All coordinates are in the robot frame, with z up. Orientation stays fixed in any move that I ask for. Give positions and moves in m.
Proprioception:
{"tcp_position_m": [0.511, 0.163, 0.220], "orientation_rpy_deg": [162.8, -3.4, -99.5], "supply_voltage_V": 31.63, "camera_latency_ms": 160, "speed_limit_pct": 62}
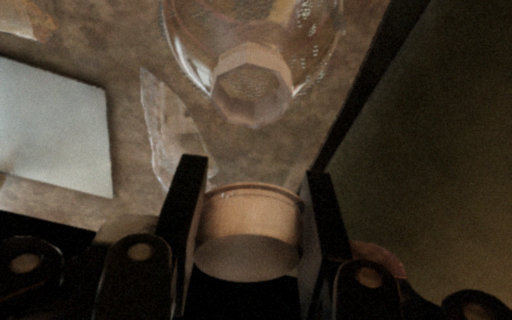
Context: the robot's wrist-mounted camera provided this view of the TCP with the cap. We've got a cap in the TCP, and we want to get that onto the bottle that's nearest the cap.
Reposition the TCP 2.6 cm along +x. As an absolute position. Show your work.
Now at [0.511, 0.163, 0.220]
Move by [0.026, 0.000, 0.000]
x: 0.511 + 0.026 = 0.537
y: 0.163 + 0.000 = 0.163
z: 0.220 + 0.000 = 0.220
Final answer: [0.537, 0.163, 0.220]
